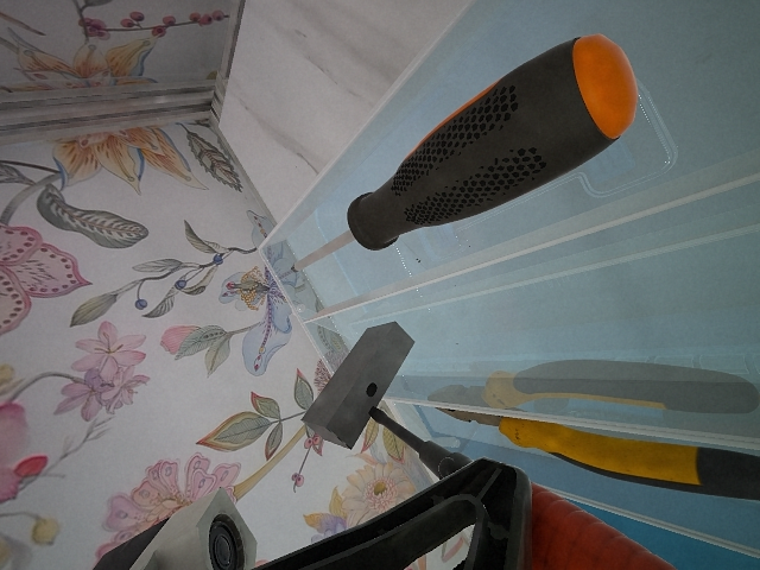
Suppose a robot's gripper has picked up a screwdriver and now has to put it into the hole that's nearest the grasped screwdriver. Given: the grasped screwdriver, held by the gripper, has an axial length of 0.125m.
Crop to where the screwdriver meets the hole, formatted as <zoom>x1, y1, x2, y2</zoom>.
<zoom>300, 340, 420, 460</zoom>
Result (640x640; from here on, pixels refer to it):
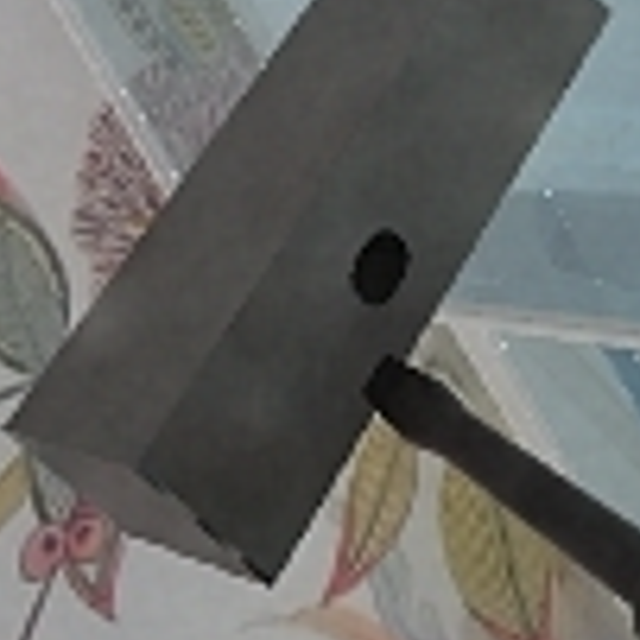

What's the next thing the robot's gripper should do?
Swing the screwdriver's rear end 12.3 degrees up in the image and 6.1 degrees farther from the camera, pivoting on its leading end. Move the screwdriver 0.009 m up in the image and 0.001 m farther from the camera. Then push it straight in.

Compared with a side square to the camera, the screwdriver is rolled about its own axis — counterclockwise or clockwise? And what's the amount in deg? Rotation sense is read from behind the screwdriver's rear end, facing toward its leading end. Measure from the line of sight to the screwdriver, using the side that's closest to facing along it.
Hard to tell from this view: probably between 8.0 degrees clockwise and 21.0 degrees counterclockwise. A closer look or another angle would help.
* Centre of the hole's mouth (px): [380, 267]
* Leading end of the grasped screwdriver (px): [374, 374]
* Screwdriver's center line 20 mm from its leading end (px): [475, 448]
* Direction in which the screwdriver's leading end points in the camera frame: [-0.43, 0.06, 0.90]
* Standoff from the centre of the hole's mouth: 0.002 m
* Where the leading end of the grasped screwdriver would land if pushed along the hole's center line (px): [363, 372]
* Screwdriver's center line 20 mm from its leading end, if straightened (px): [504, 393]
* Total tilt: 13.7 degrees
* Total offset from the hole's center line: 0.009 m
